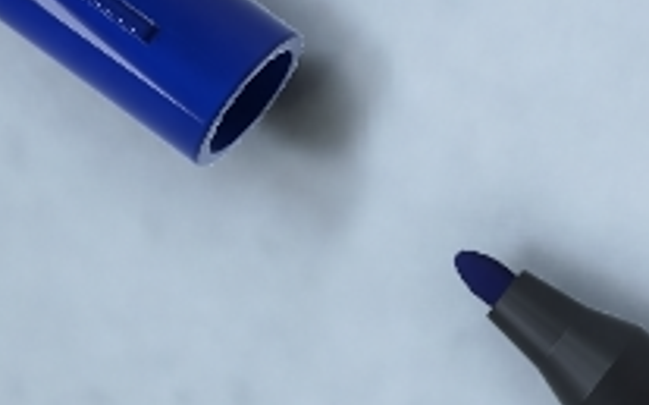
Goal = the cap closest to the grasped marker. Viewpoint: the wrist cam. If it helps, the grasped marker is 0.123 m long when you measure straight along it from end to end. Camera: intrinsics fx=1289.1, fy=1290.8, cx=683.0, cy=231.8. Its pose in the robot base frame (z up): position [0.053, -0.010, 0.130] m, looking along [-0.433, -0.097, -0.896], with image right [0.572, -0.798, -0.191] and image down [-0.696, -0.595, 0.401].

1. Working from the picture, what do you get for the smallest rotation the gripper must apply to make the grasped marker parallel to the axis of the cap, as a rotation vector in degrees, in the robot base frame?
[4, 0, 0]
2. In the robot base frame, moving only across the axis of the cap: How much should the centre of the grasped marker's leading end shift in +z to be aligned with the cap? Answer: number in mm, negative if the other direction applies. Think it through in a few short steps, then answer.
Move down in the image ≈ -0.2 mm, along [-0.84, 0.00, 0.54]
Move away from the camera ≈ -3.5 mm, along [-0.54, 0.00, -0.84]
z: -0.2 × 0.54 + -3.5 × -0.84 = 2.8 mm
Answer: 2.8
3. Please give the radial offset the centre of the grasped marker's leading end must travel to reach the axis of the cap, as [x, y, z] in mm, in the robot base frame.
[2.1, 0.0, 2.8]
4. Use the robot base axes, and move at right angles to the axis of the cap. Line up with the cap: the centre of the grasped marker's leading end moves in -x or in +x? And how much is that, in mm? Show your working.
Move down in the image ≈ -0.2 mm, along [-0.84, 0.00, 0.54]
Move away from the camera ≈ -3.5 mm, along [-0.54, 0.00, -0.84]
x: -0.2 × -0.84 + -3.5 × -0.54 = 2.1 mm
Answer: +x, 2.1 mm
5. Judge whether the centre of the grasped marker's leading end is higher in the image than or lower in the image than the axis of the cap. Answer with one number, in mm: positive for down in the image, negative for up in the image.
0.2
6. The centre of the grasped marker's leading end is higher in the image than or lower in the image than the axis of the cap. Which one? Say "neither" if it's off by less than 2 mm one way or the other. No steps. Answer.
neither
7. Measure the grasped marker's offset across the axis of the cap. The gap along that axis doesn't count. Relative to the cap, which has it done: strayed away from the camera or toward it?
away
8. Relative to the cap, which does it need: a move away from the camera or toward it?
toward
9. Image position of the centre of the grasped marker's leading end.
(456, 253)
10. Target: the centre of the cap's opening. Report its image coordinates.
(251, 101)
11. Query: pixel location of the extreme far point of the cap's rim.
(262, 110)
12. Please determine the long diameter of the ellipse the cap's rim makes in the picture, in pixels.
128 px
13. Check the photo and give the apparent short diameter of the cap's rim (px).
29 px
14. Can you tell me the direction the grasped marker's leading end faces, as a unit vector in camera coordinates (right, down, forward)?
[-0.78, -0.62, -0.03]
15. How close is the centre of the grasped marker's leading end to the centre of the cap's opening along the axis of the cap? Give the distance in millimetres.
26.8 mm
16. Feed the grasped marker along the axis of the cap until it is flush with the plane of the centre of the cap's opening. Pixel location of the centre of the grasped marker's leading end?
(256, 107)
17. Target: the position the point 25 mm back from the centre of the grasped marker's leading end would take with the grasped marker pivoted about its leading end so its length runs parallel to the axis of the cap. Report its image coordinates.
(635, 385)
